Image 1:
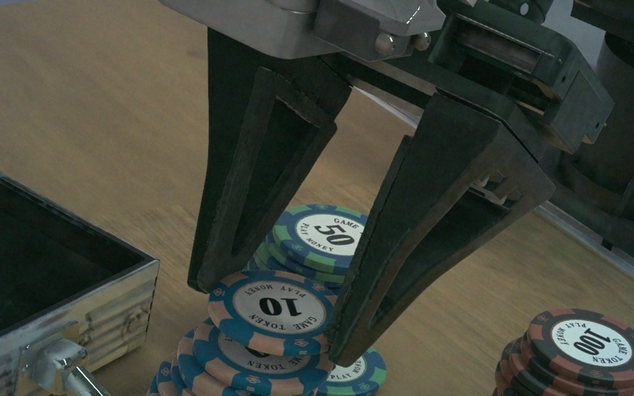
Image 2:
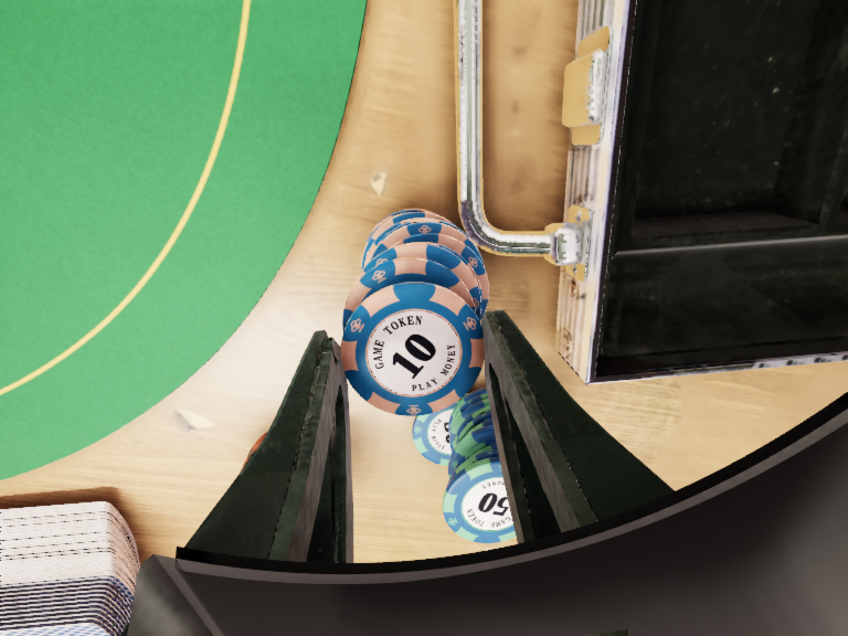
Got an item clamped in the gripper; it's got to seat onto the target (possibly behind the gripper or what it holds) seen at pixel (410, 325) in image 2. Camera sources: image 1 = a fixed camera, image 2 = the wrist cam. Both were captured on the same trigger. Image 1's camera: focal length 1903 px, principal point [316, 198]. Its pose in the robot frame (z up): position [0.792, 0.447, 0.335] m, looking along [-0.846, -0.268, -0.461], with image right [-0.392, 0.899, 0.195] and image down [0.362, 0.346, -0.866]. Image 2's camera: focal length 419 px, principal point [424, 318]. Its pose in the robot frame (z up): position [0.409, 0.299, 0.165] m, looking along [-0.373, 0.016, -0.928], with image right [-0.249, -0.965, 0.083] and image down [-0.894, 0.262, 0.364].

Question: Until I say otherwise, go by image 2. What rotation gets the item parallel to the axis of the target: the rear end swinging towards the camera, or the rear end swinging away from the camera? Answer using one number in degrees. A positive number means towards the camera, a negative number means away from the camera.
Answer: -1
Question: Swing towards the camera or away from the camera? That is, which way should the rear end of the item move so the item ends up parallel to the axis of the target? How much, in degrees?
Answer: 1° away
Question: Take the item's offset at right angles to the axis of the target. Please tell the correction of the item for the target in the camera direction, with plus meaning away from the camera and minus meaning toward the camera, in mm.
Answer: -3.9 mm
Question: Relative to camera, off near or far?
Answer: Far
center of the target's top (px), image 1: [264, 346]
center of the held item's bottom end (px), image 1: [277, 316]
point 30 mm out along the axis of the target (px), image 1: [284, 255]
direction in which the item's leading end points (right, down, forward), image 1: [-0.18, 0.86, 0.48]
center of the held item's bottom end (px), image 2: [413, 349]
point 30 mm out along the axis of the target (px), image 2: [417, 375]
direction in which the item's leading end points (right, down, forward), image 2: [-0.08, -0.34, 0.94]
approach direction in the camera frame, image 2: [-0.08, -0.36, 0.93]
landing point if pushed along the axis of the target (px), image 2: [411, 337]
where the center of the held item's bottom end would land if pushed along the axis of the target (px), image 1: [272, 341]
